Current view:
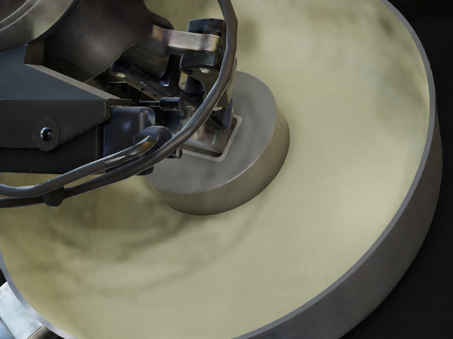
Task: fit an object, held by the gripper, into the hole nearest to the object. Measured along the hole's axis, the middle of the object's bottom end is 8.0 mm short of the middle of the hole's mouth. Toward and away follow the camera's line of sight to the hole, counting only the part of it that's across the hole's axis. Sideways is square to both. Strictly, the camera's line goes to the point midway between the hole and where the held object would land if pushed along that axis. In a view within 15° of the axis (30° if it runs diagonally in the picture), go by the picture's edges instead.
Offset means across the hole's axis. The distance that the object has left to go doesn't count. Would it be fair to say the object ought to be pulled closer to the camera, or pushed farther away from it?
pushed
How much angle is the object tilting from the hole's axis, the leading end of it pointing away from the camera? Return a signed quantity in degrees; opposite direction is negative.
15
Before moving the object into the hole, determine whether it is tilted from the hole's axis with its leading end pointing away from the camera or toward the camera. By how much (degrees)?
Away, 15°
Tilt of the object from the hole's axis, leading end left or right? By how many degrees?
Right, 12°
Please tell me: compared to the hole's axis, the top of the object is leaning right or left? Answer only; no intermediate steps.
Left
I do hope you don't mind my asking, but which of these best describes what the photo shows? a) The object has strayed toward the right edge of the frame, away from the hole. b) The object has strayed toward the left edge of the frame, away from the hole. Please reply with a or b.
a
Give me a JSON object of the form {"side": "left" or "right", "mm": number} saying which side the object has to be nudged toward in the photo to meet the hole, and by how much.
{"side": "left", "mm": 2.2}
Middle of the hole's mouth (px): (204,129)
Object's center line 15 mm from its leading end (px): (192,114)
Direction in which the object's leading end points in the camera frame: [0.42, 0.25, 0.87]
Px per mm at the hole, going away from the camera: 1.1
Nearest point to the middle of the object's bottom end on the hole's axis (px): (199,121)
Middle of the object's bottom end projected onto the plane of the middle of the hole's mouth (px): (208,128)
